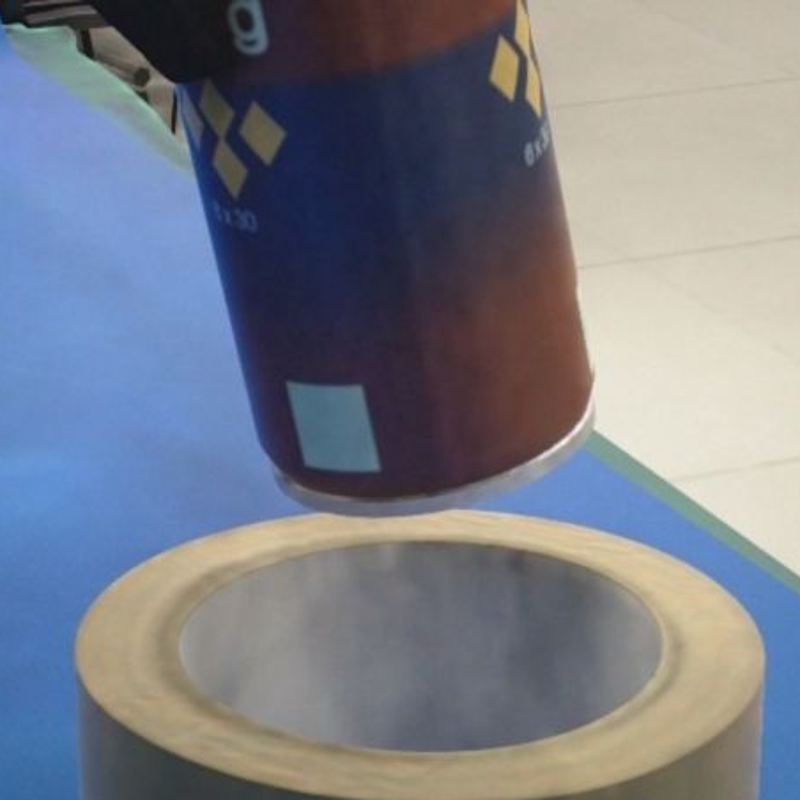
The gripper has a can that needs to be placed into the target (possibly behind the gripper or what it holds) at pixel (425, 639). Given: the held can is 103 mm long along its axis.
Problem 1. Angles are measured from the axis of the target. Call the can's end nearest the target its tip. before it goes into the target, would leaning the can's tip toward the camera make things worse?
no
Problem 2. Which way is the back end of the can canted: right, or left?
It's canted left.
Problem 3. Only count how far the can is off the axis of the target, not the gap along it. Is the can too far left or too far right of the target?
right
